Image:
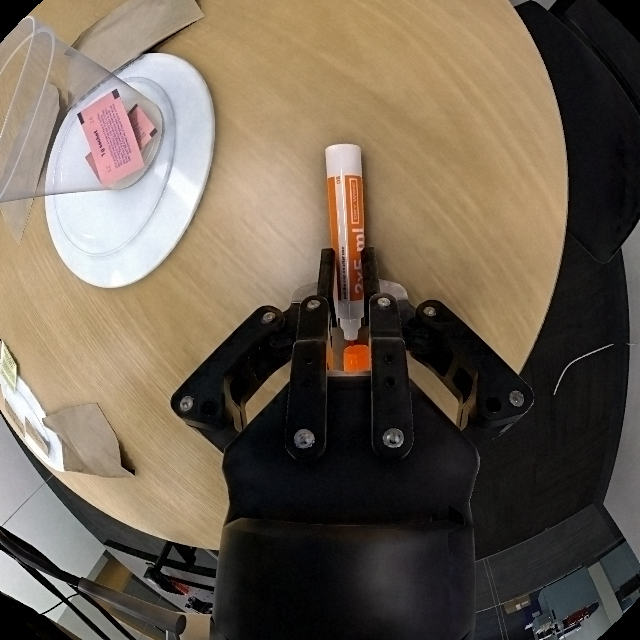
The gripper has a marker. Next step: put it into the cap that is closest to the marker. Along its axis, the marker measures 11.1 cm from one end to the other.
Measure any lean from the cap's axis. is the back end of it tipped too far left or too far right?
right

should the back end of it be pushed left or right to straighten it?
left

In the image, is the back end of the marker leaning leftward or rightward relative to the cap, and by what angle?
Rightward, 6°

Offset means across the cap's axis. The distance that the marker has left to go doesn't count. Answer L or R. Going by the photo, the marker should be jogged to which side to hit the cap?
R
